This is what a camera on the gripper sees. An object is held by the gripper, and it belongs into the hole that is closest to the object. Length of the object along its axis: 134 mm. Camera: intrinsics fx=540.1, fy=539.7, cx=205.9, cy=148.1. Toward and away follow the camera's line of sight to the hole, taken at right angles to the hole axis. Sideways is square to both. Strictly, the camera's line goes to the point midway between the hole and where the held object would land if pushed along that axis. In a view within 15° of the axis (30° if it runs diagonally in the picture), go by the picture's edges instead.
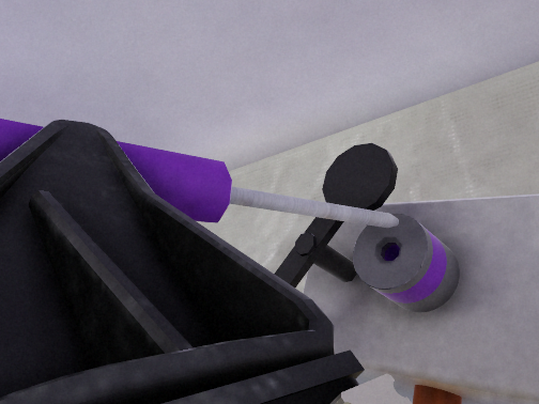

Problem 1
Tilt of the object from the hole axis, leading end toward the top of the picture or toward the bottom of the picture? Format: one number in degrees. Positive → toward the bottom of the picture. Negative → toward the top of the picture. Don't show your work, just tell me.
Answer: -21

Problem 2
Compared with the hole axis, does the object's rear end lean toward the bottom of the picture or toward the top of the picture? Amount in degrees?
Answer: 21° down

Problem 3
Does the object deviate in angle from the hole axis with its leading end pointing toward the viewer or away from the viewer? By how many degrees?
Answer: 1° toward
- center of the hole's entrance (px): (388, 250)
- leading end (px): (396, 221)
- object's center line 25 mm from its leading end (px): (339, 212)
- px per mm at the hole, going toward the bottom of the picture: 2.9
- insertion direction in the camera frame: [0.69, 0.48, 0.53]
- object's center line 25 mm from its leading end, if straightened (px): (356, 189)
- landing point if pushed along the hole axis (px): (404, 228)
